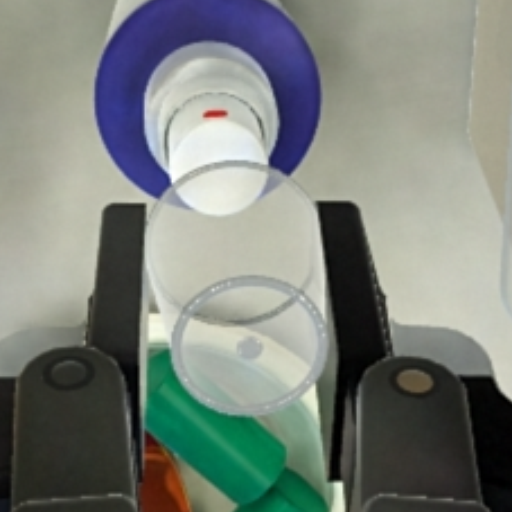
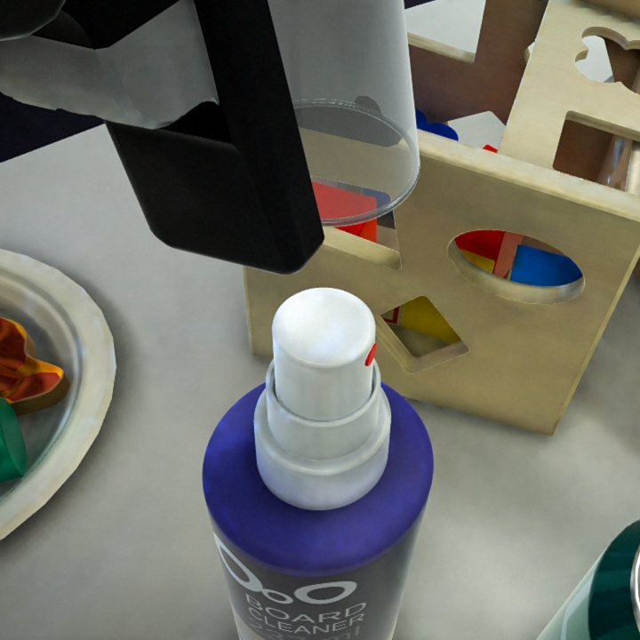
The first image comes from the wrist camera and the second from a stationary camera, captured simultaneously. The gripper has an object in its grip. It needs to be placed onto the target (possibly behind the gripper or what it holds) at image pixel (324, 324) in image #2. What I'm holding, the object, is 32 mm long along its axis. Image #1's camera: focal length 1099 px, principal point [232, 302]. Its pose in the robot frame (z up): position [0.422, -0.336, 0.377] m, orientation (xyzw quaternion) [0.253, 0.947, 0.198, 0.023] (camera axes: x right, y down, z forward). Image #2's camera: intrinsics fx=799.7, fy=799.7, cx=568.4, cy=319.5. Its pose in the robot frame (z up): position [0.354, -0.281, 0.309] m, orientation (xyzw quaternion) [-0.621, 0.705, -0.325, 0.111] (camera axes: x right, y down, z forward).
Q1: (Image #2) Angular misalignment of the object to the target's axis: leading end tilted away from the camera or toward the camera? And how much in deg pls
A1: Toward, 1.4°

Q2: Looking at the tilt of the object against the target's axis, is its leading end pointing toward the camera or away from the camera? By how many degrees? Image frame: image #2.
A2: Toward, 1.4°

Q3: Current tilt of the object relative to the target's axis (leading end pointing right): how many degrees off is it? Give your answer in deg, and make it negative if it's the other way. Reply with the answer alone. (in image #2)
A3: +3.3

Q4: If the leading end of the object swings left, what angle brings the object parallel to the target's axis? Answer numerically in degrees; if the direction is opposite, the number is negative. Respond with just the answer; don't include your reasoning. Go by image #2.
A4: +3.3
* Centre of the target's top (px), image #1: [219, 169]
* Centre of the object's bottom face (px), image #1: [233, 244]
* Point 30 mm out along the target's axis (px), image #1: [228, 223]
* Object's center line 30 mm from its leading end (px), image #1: [249, 344]
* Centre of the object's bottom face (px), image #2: [326, 161]
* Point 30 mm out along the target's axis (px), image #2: [327, 204]
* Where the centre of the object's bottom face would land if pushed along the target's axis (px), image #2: [322, 324]
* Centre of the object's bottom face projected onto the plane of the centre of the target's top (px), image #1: [221, 170]

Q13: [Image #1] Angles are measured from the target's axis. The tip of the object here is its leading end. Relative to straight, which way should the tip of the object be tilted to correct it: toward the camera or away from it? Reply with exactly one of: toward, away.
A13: away

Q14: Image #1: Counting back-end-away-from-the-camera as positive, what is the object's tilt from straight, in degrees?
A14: 3.6 degrees
